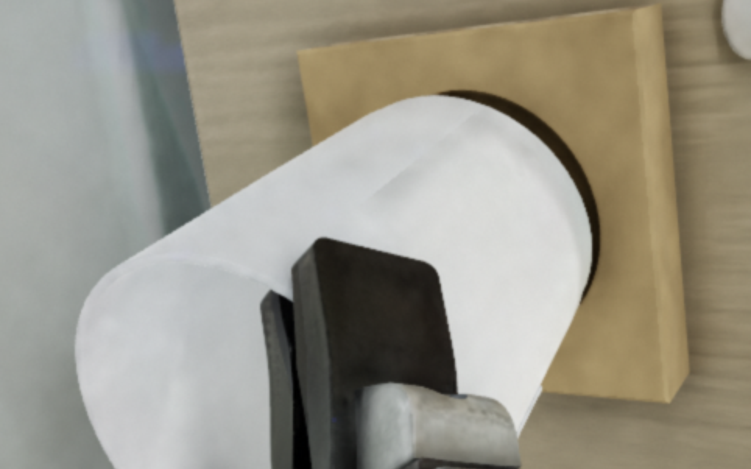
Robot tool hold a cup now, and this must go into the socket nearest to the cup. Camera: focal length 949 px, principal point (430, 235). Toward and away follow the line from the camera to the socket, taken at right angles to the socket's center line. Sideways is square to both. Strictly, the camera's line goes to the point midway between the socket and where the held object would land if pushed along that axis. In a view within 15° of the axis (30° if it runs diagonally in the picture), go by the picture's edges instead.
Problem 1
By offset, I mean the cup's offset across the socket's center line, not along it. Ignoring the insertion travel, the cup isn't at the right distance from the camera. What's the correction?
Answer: Move it farther from the camera.
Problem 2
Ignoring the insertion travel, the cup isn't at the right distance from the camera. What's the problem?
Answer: It's too close to the camera.
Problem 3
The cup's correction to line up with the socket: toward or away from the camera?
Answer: Away
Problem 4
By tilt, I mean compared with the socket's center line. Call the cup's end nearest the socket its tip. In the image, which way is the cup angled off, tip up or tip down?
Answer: Tip up
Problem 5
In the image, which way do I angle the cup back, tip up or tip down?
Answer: Tip down
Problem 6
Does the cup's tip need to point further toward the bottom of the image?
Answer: Yes
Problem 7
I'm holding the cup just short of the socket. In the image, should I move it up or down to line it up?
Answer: down
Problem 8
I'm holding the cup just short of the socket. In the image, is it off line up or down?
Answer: up
